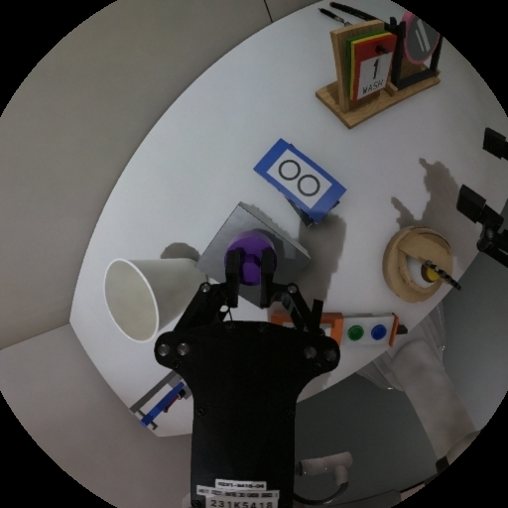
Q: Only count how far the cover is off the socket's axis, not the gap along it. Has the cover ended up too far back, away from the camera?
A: No
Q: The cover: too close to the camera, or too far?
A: Too close
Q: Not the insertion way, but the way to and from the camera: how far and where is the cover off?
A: 26.2 mm too close to the camera
